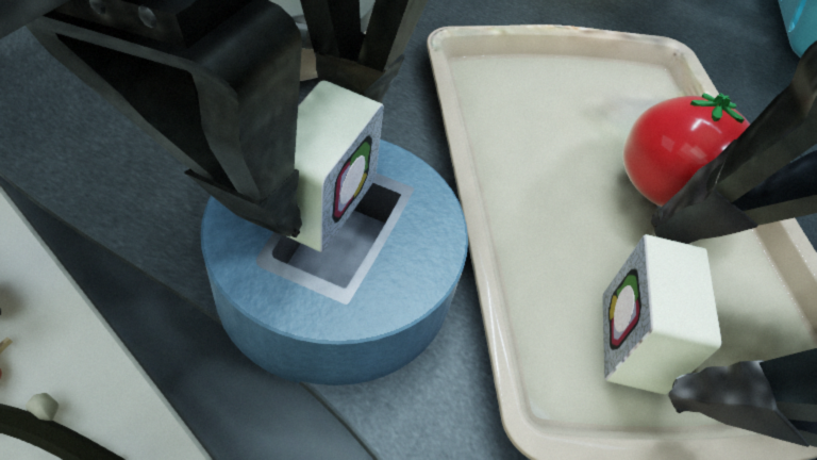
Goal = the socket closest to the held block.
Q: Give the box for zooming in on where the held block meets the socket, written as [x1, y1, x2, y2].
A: [200, 100, 500, 400]
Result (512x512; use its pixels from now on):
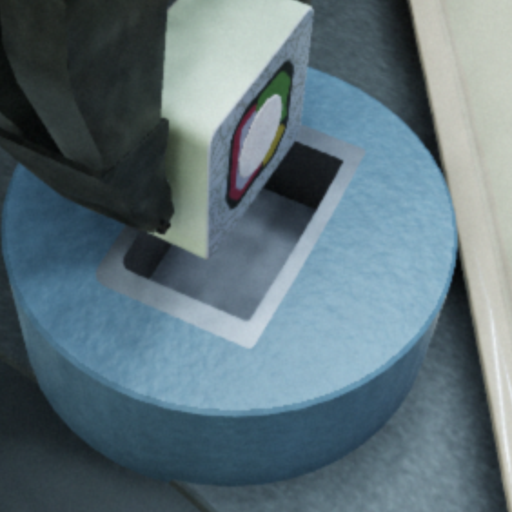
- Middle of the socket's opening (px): (236, 210)
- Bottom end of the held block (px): (207, 176)
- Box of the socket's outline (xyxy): [115, 112, 345, 323]
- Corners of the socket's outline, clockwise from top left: (223, 112), (345, 160), (251, 323), (115, 264)
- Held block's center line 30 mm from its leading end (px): (210, 63)
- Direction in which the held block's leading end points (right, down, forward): [-0.13, 0.60, 0.79]
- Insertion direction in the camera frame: [-0.13, 0.60, 0.79]
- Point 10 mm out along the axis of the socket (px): (238, 176)
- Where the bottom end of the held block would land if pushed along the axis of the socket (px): (207, 183)
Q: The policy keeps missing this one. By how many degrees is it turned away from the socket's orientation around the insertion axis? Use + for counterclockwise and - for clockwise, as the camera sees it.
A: -2°
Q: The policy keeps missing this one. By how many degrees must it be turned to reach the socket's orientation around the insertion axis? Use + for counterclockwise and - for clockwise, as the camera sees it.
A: 2°
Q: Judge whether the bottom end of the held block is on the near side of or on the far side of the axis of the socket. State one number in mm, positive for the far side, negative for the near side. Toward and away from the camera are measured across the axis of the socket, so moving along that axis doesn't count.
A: 6
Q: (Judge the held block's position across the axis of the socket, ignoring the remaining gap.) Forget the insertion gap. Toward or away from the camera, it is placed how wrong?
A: Too far away from the camera
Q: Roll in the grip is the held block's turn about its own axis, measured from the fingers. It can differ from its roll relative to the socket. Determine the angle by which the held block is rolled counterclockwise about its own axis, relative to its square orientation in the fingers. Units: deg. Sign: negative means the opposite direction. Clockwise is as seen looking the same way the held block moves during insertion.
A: 5
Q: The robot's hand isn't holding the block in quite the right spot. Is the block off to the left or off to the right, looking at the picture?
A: It's off to the left.
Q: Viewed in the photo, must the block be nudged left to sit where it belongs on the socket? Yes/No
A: No
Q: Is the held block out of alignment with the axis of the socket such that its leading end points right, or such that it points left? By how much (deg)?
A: 0°
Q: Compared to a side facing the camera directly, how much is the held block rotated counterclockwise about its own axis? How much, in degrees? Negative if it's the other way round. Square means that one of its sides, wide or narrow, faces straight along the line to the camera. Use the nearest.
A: -28
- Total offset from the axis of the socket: 8 mm
